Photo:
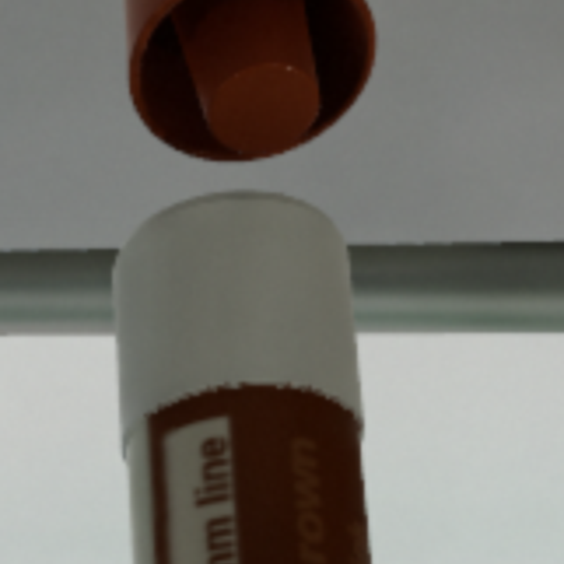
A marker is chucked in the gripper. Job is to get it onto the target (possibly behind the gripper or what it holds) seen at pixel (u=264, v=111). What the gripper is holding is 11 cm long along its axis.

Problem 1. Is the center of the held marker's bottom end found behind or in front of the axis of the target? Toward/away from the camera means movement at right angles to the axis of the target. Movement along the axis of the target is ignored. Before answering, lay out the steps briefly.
Leading end at [228, 253], target at [264, 111]
Gap along the axis ≈ 4.7 mm
Pushed straight on, it lands at [218, 213]
Its miss has a component of 86.0 px away from the viewer
Scale that way ≈ 9.93 px/mm
Offset = 86.0 / 9.93 = 8.7 mm
=> Behind

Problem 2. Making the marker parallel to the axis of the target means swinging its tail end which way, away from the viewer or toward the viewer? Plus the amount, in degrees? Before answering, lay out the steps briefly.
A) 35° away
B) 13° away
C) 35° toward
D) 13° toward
If it were straight, the marker would be seen about 43° from end-on
It's seen about 56° from end-on
Its tail end leans 56 - 43 = 13° away from the viewer, so its leading end points toward the viewer
=> D

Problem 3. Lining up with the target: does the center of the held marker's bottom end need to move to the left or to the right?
Right

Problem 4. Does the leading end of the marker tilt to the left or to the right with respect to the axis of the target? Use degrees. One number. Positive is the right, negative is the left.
7

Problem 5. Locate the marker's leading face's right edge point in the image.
[346, 234]
